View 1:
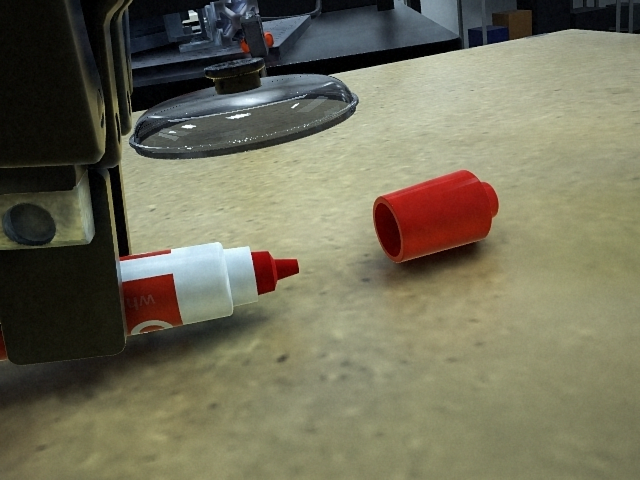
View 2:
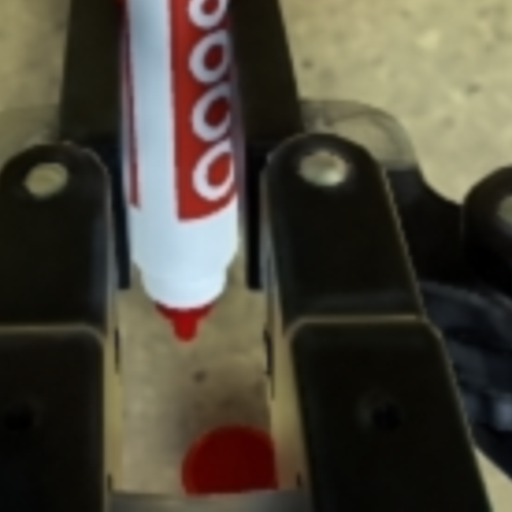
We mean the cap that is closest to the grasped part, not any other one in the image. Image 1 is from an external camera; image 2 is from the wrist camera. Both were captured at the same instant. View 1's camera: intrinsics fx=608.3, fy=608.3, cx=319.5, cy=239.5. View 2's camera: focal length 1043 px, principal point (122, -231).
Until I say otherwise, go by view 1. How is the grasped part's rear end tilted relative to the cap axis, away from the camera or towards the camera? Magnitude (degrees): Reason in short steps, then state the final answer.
If it were straight, the grasped part would be seen about 77° from end-on
It's seen about 83° from end-on
Its rear end leans 83 - 77 = 6° away from the camera, so its leading end points towards the camera
Final answer: 6° away

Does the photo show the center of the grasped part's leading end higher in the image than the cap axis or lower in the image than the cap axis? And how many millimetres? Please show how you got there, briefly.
Leading end at (297, 266), cap at (387, 230)
Gap along the axis ≈ 24.1 mm
Pushed straight in, it lands at (393, 236)
Its miss has a component of 8.0 px down in the image
Scale that way ≈ 4.24 px/mm
Offset = 8.0 / 4.24 = 1.9 mm
Final answer: 1.9 mm lower

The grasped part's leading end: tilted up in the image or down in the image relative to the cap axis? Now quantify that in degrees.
7° down

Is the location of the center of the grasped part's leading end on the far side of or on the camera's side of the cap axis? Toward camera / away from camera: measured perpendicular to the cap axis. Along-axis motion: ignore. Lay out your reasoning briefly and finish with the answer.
View 1: leading end at (297, 266), cap at (387, 230)
View 2: leading end at (185, 332), cap at (232, 467)
Let g be the gap along the axis, d the offset away from view 1's camera, and s the offset downward in view 1
s ≈ 1.9 mm
In view 1 it looks 21.4 mm out along the axis: 0.93 g + 0.37 d = 21.4
In view 2 it looks -3.0 mm across the axis (right is positive): 0.94 d - 0.35 s = -3.0
Solving: g = 24.0 mm, d = -2.5 mm
Final answer: camera's side
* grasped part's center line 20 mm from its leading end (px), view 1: (207, 281)
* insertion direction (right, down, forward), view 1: [0.92, -0.27, 0.27]
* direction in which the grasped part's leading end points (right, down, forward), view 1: [0.97, -0.16, 0.17]
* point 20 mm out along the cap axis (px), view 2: (210, 356)
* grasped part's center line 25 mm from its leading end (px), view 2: (180, 190)
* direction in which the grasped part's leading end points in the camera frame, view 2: [0.05, 0.96, 0.26]
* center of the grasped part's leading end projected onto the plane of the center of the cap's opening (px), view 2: (212, 466)

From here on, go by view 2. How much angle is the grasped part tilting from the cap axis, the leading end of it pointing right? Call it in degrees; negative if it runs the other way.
-8

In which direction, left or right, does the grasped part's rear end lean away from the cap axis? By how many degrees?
8° right
